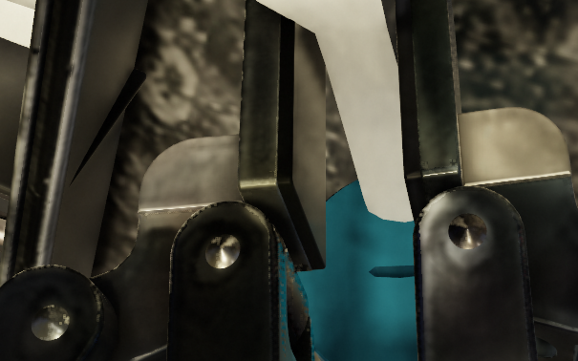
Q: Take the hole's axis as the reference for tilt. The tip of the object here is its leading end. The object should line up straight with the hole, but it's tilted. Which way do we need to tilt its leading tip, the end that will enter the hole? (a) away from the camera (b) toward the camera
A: b

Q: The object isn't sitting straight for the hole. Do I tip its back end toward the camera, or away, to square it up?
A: Away

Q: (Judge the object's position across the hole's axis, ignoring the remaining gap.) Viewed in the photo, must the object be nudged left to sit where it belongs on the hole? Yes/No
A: Yes
